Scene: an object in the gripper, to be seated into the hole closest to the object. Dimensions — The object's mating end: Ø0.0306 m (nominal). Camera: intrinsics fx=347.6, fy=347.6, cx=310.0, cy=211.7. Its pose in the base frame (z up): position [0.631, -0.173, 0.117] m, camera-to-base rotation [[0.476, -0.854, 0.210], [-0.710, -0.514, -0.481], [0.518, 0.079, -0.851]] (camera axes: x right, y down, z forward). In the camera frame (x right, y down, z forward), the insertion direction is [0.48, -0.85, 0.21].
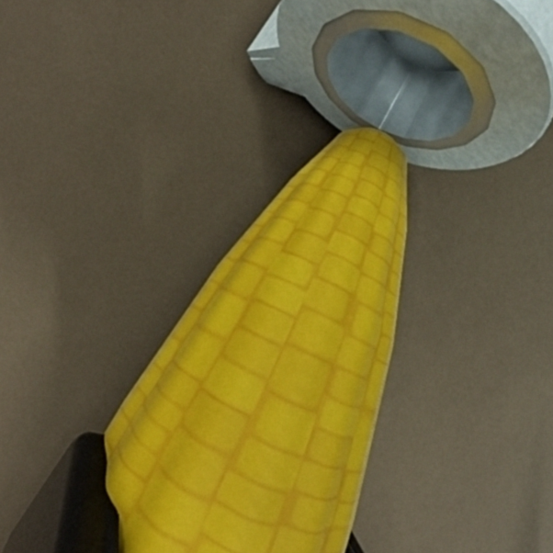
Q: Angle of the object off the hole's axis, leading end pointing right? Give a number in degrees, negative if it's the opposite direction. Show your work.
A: Leading end at [375, 141]
50 mm back along its center line: [293, 327]
If it were straight, that would be at [280, 318]
The difference has a component of 15.4 px right
At about 4.54 px/mm, that's 15.4 / 4.54 = 3.4 mm
Its rear end leans asin(3.4 / 50) = 4° that way, so its leading end points left
=> -4

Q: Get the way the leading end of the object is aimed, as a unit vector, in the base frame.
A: [0.99, 0.00, -0.12]

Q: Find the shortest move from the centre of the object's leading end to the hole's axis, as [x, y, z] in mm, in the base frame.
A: [0.0, 10.9, 14.2]

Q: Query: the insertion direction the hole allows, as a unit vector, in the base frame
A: [1.00, 0.00, 0.00]

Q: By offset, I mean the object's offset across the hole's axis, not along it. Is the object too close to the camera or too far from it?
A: Too far

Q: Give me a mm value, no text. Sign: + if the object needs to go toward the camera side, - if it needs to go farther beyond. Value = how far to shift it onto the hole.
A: 17.9

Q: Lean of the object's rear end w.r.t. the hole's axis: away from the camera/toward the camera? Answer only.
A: Toward

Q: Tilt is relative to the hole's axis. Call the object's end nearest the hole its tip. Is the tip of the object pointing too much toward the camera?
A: No

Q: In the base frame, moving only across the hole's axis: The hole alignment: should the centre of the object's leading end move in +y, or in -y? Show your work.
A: Move right ≈ -1.5 mm, along [0.00, -0.84, 0.54]
Move away from the camera ≈ -17.9 mm, along [0.00, -0.54, -0.84]
y: -1.5 × -0.84 + -17.9 × -0.54 = 10.9 mm
=> +y

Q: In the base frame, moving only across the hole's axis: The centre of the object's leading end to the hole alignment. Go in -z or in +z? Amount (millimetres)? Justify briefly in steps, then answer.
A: Move right ≈ -1.5 mm, along [0.00, -0.84, 0.54]
Move away from the camera ≈ -17.9 mm, along [0.00, -0.54, -0.84]
z: -1.5 × 0.54 + -17.9 × -0.84 = 14.2 mm
=> +z, 14.2 mm
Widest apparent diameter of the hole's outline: 156 px
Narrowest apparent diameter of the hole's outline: 98 px
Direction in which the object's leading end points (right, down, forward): [0.41, -0.86, 0.31]
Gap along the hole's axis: 2.6 mm
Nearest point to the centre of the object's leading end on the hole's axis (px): [389, 102]
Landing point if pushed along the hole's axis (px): [379, 133]
